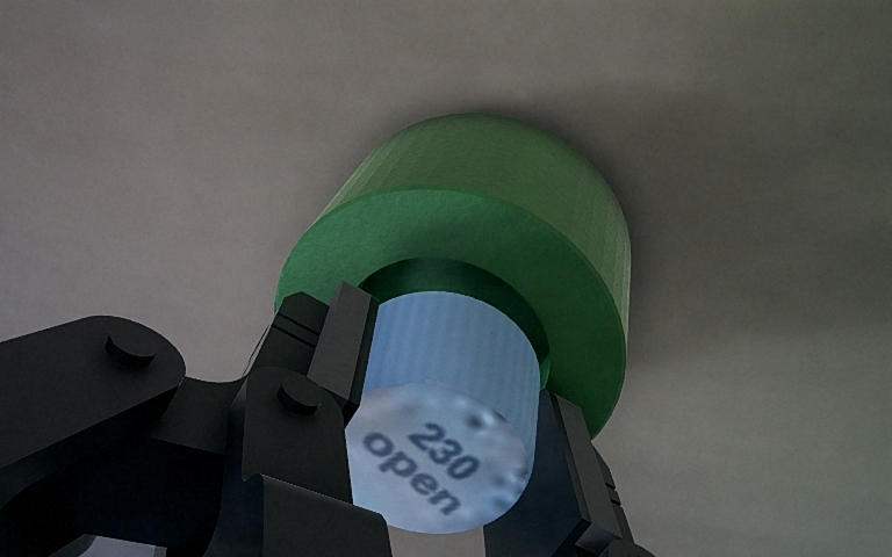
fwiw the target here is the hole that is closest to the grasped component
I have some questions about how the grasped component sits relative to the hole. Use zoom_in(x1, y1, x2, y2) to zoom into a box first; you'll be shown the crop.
zoom_in(260, 167, 650, 557)
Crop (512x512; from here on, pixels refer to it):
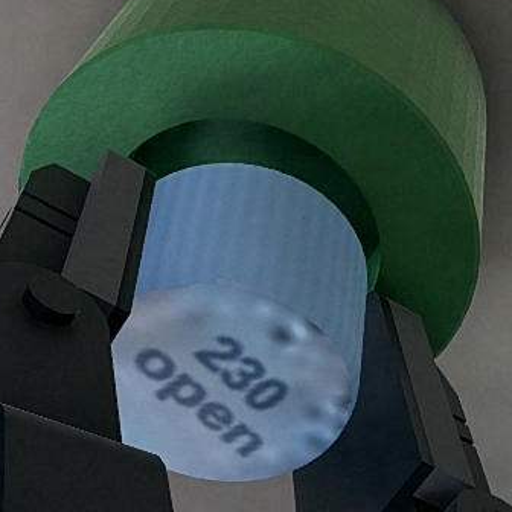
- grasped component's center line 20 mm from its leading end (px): (217, 375)
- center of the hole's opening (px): (239, 243)
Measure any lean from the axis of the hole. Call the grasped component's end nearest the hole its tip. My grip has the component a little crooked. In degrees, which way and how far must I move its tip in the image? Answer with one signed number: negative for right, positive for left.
-7°
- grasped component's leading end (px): (237, 266)
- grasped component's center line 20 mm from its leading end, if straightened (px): (200, 366)
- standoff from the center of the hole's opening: 5.3 mm
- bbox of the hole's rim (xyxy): [105, 117, 380, 353]
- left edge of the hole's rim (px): (107, 192)
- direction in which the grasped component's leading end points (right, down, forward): [0.11, -0.54, 0.84]
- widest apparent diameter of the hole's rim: 283 px
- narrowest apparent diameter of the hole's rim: 226 px
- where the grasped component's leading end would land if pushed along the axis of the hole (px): (246, 243)
